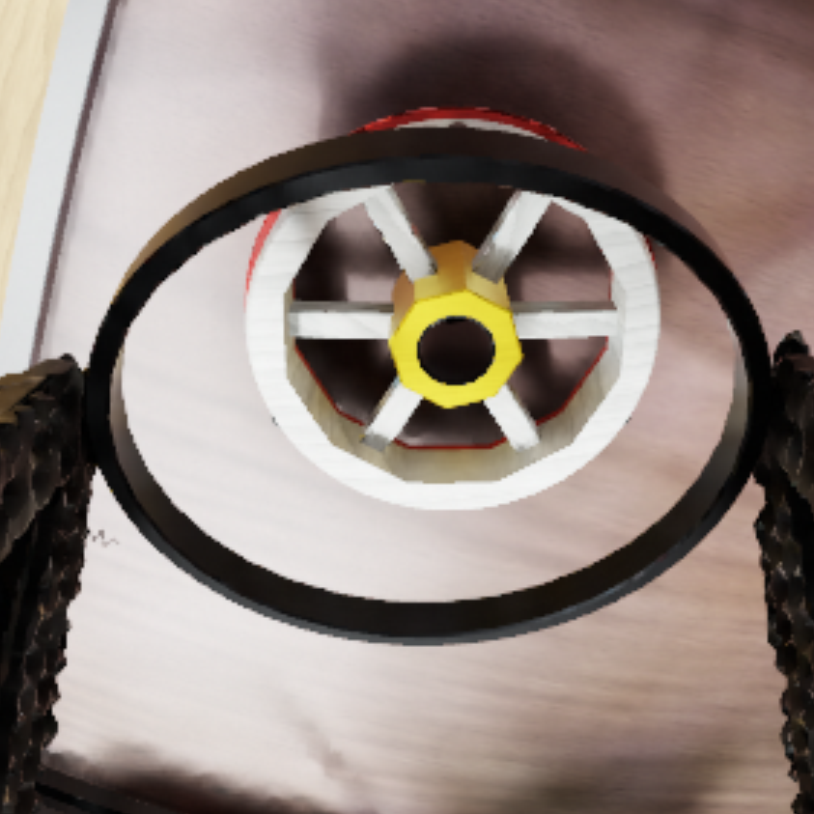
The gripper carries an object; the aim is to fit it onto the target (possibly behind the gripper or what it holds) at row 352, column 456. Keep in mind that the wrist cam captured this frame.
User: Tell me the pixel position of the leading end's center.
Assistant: (429, 424)

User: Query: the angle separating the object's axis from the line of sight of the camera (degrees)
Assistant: 44°

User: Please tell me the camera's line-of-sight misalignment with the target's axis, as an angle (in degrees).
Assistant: 25°

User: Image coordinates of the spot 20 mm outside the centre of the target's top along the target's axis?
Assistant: (462, 414)

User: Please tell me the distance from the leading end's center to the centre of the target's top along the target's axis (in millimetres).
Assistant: 40 mm

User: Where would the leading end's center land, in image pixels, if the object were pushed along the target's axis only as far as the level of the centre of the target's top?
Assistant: (427, 293)

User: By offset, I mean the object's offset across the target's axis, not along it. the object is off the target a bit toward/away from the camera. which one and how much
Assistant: toward, 10 mm

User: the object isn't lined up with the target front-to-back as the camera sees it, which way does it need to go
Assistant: back, away from the camera

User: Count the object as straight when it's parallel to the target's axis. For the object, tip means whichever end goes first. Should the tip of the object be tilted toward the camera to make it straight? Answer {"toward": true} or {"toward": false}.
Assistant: {"toward": false}

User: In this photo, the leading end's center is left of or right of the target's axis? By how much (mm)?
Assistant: Left, 4 mm
